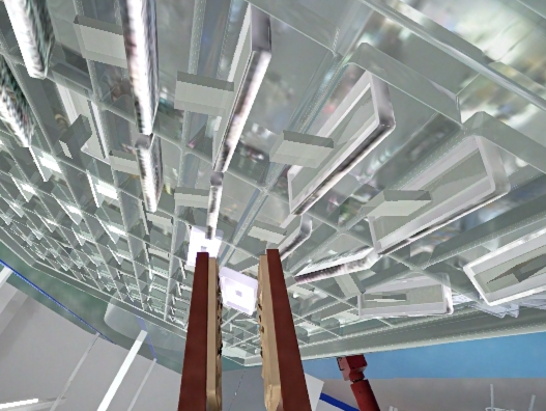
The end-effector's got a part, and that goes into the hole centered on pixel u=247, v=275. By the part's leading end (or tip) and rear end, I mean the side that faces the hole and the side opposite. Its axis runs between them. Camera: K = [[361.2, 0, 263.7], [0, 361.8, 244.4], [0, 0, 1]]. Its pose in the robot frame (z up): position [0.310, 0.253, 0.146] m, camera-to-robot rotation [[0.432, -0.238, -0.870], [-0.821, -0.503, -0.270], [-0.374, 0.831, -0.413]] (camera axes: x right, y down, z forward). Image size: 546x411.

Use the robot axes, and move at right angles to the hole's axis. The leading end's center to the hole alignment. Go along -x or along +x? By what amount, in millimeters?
-x, 23.5 mm
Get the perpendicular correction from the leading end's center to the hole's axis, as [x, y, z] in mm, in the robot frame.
[-23.5, -7.3, 0.0]
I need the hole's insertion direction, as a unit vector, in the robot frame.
[0.00, 0.00, -1.00]
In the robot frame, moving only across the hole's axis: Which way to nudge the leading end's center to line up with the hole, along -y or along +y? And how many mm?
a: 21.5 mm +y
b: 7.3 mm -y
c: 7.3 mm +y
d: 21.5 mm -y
b
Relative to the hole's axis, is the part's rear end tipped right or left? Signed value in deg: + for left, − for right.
0
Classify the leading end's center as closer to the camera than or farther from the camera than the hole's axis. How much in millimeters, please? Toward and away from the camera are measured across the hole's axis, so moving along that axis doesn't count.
closer, 24.6 mm
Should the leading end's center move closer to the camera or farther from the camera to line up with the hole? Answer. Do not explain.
farther
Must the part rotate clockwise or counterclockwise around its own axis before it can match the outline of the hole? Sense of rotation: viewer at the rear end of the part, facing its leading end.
clockwise
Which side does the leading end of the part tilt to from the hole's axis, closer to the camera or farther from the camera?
closer
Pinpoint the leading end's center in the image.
(240,289)
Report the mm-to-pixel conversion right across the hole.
2.4
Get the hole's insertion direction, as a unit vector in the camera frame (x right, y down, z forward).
[0.37, -0.83, 0.41]
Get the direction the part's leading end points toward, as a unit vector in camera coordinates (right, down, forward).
[0.38, -0.84, 0.38]
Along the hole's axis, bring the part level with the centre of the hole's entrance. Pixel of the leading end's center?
(256,254)
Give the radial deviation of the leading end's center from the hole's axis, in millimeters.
24.6 mm
